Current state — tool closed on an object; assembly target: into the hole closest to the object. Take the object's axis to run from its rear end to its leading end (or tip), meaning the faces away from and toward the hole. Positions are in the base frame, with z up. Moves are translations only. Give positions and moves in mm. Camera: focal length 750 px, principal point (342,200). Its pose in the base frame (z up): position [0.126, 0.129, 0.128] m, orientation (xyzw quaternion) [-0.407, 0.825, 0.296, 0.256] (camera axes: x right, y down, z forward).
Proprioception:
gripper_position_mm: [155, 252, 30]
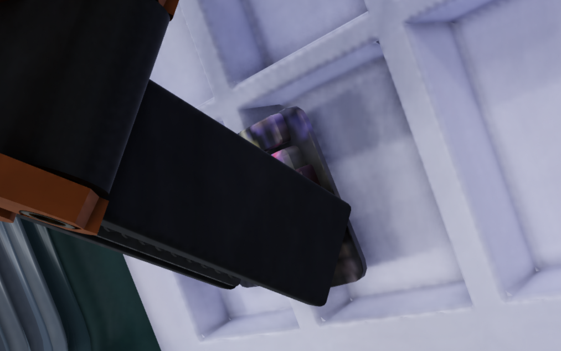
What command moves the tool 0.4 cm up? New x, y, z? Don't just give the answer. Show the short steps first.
Now at [155, 252, 30]
Move by [0, 0, 4]
x: 155 + 0 = 155
y: 252 + 0 = 252
z: 30 + 4 = 34
Final answer: [155, 252, 34]
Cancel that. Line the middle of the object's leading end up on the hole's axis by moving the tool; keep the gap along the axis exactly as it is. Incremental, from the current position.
[-5, -9, 0]
